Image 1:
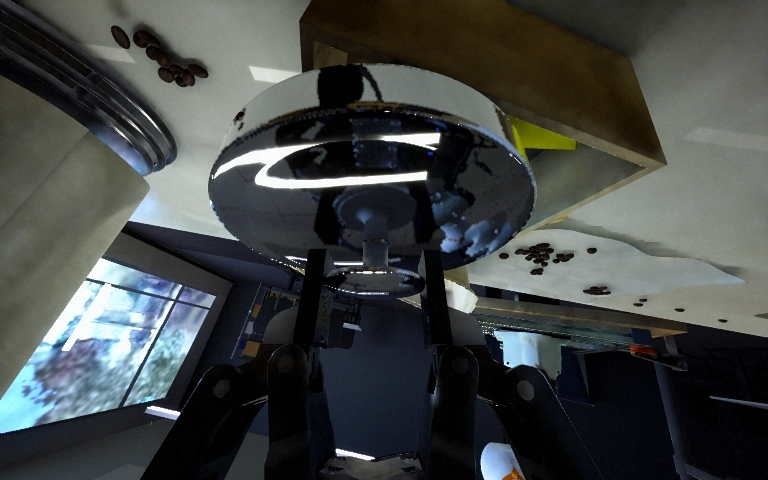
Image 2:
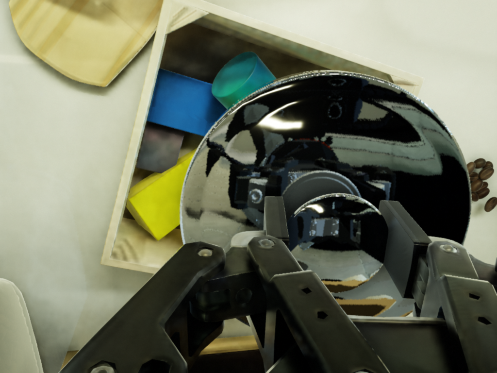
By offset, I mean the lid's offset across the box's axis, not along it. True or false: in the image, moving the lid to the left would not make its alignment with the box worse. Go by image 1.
False

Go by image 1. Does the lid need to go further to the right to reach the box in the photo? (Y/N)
Y

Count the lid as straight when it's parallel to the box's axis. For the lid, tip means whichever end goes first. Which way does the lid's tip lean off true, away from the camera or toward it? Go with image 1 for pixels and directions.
Away

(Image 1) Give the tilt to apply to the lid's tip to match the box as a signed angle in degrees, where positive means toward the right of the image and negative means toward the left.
+11°

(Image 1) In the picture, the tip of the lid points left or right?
left

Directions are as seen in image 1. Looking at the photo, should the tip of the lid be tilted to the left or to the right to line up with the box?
To the right.

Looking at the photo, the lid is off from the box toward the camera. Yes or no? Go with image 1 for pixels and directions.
Yes
